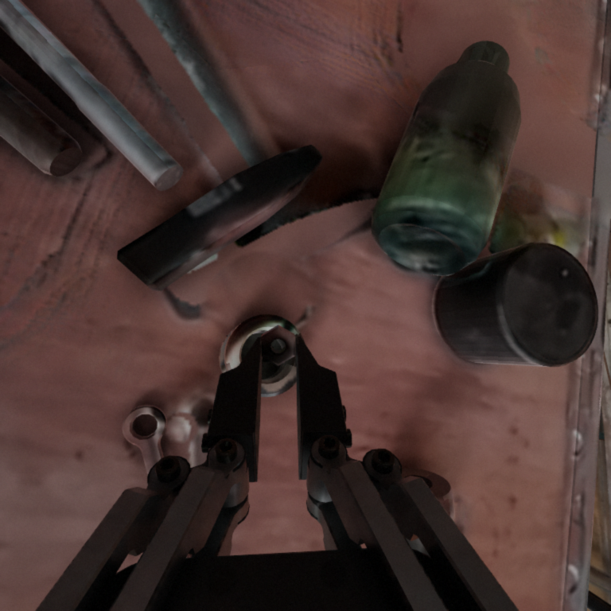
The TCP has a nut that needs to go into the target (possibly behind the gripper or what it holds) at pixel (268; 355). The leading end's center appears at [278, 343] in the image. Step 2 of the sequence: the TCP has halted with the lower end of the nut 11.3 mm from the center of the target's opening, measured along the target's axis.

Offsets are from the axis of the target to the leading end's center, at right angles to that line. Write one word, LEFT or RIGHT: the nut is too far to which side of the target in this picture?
RIGHT

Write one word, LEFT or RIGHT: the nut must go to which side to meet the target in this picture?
LEFT

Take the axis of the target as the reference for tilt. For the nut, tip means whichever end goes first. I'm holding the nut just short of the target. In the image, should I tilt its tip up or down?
Down

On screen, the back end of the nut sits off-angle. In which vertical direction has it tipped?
Down

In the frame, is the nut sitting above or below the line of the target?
Above

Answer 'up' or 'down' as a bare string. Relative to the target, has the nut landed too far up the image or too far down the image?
up

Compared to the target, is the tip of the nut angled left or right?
Right.

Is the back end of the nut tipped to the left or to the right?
left
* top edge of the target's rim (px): [268, 327]
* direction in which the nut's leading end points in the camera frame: [-0.07, -0.03, 1.00]
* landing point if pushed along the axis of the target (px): [273, 343]
